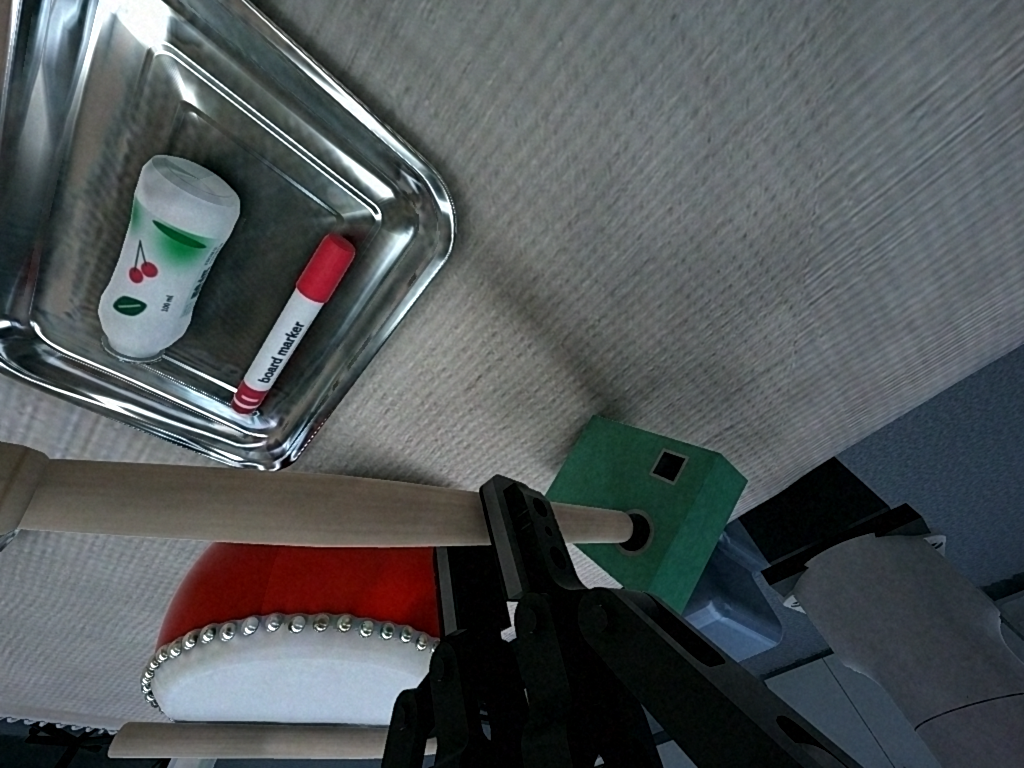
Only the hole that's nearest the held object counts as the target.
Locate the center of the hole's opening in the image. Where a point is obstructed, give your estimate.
(632, 531)
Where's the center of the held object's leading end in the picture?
(620, 526)
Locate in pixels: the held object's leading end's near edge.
(633, 533)
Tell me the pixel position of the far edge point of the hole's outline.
(619, 523)
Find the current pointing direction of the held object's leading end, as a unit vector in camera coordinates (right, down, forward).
[0.61, 0.30, 0.73]
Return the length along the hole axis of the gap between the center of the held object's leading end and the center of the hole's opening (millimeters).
7.3 mm
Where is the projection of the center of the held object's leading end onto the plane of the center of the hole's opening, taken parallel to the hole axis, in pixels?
(627, 531)
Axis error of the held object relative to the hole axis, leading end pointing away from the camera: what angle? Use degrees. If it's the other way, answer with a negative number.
20
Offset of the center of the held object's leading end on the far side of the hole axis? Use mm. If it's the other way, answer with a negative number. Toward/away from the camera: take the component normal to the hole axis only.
3.2
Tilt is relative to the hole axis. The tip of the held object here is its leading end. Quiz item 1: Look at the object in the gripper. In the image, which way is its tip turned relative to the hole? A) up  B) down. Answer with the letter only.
A
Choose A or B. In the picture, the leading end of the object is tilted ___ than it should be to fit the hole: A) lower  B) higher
B
